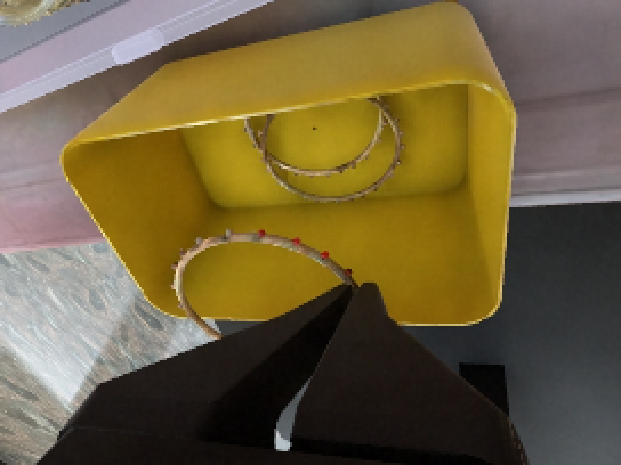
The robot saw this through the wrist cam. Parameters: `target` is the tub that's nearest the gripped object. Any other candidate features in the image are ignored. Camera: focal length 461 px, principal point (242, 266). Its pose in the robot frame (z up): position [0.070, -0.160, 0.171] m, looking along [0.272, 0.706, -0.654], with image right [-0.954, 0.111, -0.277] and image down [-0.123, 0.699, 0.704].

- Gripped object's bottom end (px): (268, 302)
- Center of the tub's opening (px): (273, 236)
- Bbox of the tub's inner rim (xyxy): [51, 71, 513, 324]
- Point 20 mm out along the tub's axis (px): (256, 283)
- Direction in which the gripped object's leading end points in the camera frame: [0.27, -0.71, 0.64]
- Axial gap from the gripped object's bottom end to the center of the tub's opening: 22.5 mm
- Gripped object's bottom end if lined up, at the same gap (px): (254, 289)
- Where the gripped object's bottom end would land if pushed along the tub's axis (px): (285, 249)
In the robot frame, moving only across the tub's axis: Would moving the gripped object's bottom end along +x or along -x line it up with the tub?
+x
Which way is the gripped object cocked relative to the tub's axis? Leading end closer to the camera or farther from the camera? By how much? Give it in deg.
Closer, 1°
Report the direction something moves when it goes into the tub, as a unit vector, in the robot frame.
[0.00, 0.00, -1.00]
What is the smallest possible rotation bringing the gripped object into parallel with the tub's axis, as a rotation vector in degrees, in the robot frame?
[1, 0, 0]
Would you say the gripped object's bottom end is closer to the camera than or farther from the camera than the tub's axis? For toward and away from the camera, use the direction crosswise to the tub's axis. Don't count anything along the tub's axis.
Farther
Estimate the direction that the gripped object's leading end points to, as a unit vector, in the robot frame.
[0.00, -0.01, -1.00]
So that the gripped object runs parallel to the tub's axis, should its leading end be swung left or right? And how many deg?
0°
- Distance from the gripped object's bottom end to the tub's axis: 6.2 mm
